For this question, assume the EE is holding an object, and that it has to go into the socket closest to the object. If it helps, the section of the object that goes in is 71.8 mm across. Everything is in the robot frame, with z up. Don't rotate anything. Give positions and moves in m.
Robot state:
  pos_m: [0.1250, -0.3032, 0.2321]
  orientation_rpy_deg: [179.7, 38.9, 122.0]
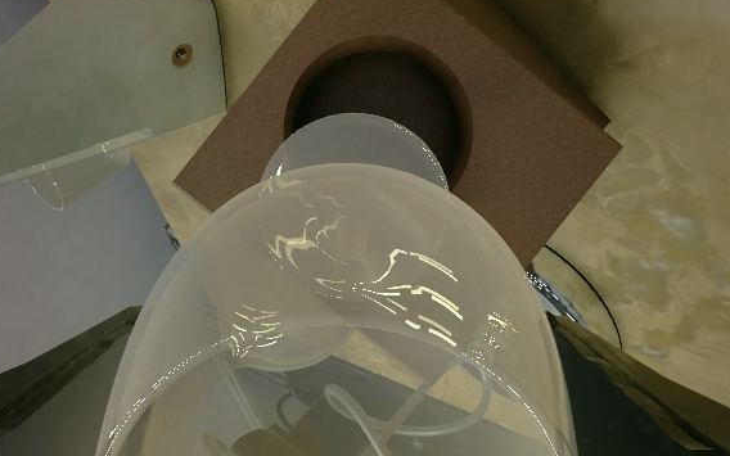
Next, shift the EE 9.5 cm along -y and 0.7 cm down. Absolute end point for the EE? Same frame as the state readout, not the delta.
[0.1250, -0.3982, 0.2251]
